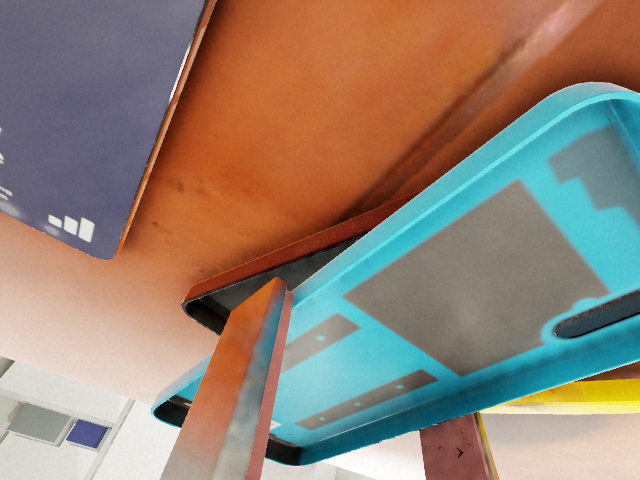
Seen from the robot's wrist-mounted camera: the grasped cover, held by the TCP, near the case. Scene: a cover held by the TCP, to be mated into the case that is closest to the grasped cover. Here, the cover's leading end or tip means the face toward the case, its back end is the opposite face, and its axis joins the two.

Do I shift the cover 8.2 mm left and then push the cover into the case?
Not yet. That move goes the wrong way. Swing the cover's back end 8° left and 7° away from the camera, pivoting on its leading end. Turn it 11° clockwise, as seen from its back end. Shift the cover 8.2 mm right. Then push it straight in.
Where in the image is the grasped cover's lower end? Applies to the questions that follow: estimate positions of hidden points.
(366, 356)
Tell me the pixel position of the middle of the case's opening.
(393, 318)
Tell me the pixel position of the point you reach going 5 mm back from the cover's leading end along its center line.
(367, 371)
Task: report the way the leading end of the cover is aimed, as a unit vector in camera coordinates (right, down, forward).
[0.06, -0.63, 0.78]
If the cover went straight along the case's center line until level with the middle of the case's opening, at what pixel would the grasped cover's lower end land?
(370, 316)
